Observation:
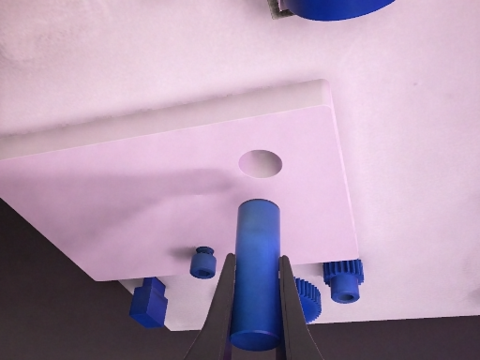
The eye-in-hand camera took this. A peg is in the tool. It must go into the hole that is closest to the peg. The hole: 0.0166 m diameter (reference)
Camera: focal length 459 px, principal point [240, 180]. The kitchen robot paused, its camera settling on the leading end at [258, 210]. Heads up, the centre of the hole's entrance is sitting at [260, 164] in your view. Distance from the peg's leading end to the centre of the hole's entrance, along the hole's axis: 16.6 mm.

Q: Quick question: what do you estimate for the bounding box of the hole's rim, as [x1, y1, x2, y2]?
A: [238, 150, 282, 178]
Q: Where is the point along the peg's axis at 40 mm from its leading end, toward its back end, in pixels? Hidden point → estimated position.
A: [256, 311]
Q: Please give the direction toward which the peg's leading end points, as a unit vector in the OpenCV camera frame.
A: [0.05, -0.76, 0.65]
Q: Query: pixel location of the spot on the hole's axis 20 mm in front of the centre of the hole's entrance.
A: [258, 207]
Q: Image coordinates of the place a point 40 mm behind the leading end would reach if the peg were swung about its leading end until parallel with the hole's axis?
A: [254, 313]
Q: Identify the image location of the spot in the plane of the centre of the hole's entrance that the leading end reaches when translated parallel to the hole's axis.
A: [260, 176]
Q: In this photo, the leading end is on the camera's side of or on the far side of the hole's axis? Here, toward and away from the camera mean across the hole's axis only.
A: Far side
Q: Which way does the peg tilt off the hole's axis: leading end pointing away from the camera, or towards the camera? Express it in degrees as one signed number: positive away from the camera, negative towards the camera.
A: 2.0
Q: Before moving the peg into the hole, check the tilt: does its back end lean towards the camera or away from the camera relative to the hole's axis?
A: Towards
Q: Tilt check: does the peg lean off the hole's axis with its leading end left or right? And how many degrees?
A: Left, 0.6°
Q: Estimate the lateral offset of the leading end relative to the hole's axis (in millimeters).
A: 7.1 mm
